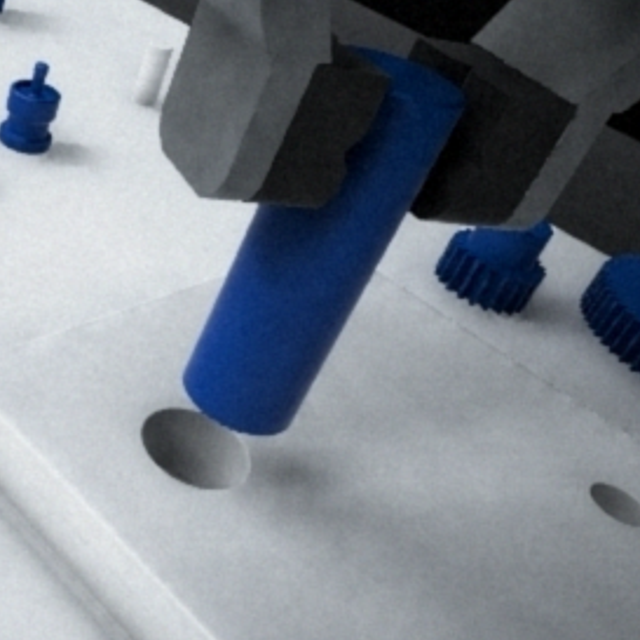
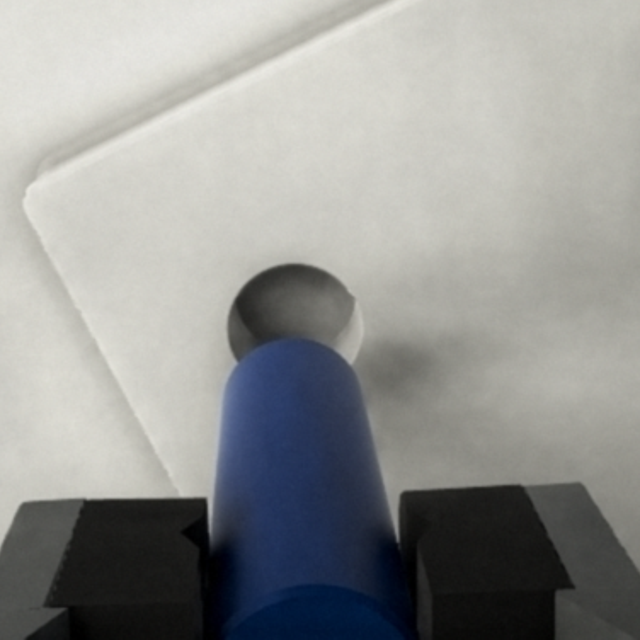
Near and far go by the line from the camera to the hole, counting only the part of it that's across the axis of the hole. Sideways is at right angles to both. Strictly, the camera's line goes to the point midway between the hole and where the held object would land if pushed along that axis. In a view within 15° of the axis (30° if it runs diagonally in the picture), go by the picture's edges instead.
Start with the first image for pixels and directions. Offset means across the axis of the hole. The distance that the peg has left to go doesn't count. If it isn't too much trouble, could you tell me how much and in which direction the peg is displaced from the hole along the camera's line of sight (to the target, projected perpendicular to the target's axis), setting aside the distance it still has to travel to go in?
3.2 mm toward the camera
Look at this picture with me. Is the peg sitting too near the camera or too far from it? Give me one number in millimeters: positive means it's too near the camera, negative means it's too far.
+3.2 mm
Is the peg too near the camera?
Yes
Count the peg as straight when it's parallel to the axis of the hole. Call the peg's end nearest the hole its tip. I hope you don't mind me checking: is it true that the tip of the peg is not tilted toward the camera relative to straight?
No
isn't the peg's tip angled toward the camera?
yes
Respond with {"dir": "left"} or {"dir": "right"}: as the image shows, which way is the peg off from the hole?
{"dir": "right"}
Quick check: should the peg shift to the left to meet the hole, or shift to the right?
It should shift to the left.
